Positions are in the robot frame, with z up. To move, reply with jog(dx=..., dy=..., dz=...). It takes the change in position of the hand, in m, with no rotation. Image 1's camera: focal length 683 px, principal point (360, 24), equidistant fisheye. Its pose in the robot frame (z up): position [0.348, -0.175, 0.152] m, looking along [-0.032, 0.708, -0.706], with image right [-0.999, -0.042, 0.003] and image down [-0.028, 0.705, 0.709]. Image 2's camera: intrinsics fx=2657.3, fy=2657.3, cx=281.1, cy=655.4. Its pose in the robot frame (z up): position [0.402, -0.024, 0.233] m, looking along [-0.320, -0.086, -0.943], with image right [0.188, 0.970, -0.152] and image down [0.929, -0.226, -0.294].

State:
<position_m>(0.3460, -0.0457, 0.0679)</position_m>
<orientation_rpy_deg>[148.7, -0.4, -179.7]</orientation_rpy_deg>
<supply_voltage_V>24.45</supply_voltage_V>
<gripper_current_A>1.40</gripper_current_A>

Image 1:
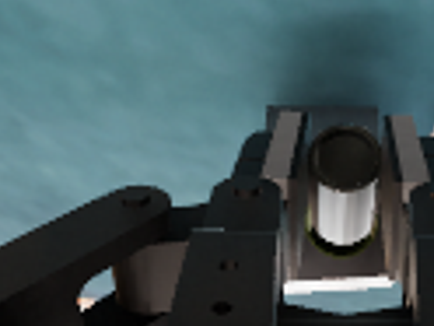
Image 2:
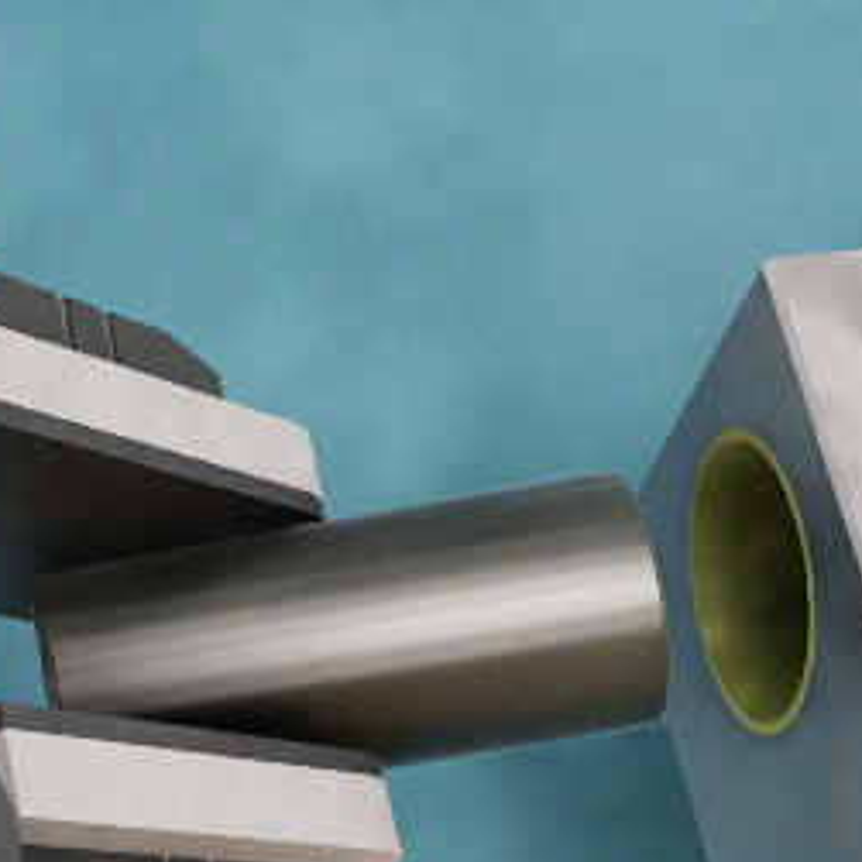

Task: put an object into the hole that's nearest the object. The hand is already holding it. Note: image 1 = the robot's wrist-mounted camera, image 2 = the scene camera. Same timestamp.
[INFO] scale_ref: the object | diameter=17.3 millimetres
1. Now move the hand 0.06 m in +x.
jog(dx=0.0600, dy=0.0000, dz=0.0000)
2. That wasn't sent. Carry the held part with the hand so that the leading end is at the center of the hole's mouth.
jog(dx=0.0002, dy=0.0077, dz=-0.0016)
